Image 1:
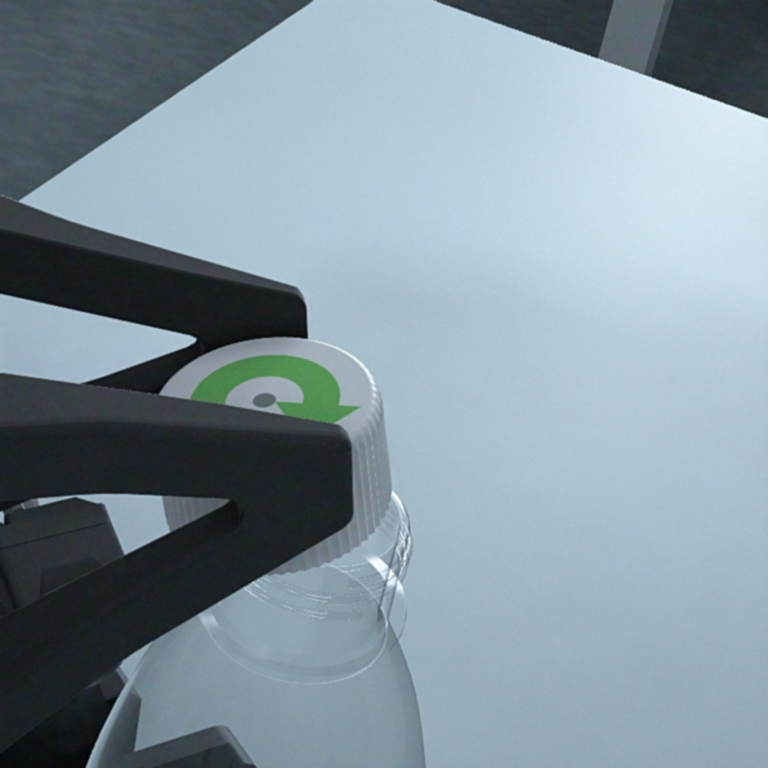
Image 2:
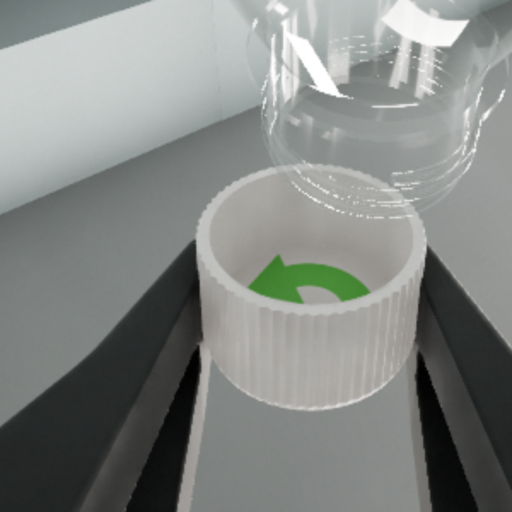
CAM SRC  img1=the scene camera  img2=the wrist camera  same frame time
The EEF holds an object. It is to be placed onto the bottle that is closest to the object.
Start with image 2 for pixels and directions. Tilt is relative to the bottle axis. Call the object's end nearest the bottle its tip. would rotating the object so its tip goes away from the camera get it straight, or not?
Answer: no

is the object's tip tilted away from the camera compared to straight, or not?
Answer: yes

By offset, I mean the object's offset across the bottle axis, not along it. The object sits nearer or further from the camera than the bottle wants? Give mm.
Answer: Nearer, 9.0 mm.

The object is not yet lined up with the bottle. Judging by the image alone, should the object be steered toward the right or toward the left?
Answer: Toward the right

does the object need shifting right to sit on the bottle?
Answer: yes
